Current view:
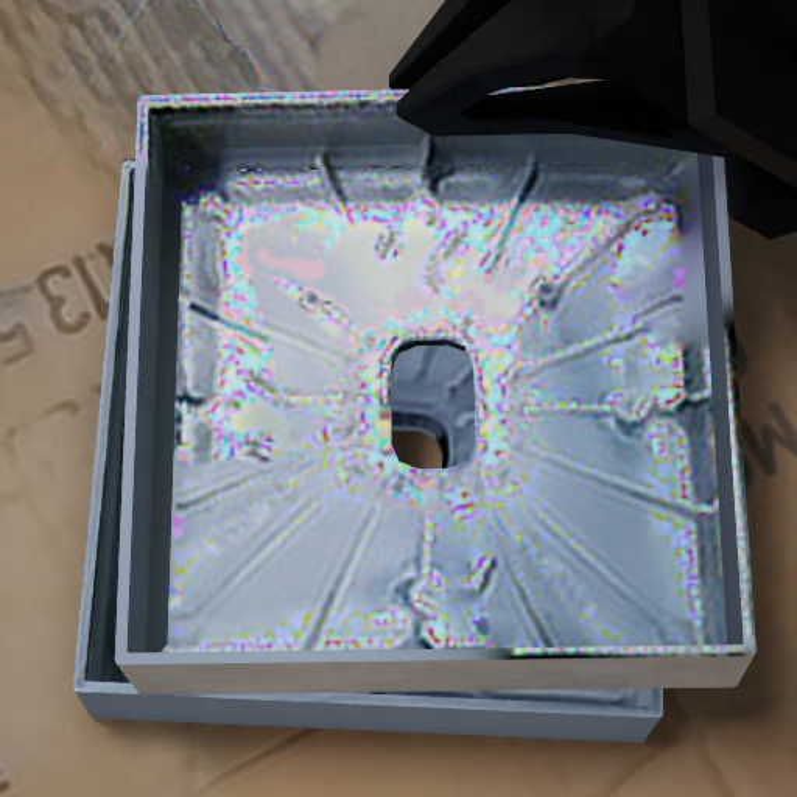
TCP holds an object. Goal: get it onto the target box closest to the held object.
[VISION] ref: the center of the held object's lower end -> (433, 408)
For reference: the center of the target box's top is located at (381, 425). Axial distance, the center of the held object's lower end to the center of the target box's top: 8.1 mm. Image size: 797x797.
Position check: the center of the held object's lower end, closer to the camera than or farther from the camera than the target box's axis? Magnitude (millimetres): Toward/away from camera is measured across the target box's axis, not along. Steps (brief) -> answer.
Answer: Lower end at (433, 408), target box at (381, 425)
Gap along the axis ≈ 8.1 mm
Pushed straight on, it lands at (431, 420)
Its miss has a component of 9.2 px farther from the camera
Scale that way ≈ 4.07 px/mm
Offset = 9.2 / 4.07 = 2.3 mm
Final answer: farther, 2.3 mm

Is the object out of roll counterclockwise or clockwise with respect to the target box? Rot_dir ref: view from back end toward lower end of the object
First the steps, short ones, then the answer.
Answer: Across its lower end, its midline runs from (148, 414) to (720, 403)
Matched to the target box, that would run from (149, 402) to (721, 415)
So it's rolled about 3° counterclockwise
Final answer: counterclockwise

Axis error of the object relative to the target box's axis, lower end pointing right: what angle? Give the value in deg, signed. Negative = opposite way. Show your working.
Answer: Lower end at (433, 408)
30 mm back along its center line: (429, 362)
If it were straight, that would be at (438, 362)
The difference has a component of 9.3 px left
At about 4.65 px/mm, that's 9.3 / 4.65 = 2.0 mm
Its back end leans asin(2.0 / 30) = 4° that way, so its lower end points right
Final answer: 4
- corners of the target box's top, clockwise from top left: (121, 156), (663, 182), (664, 719), (70, 692)
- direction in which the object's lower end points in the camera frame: [0.04, 0.34, 0.94]
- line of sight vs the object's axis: 20 degrees
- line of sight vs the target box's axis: 19 degrees
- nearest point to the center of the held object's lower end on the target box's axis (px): (381, 413)
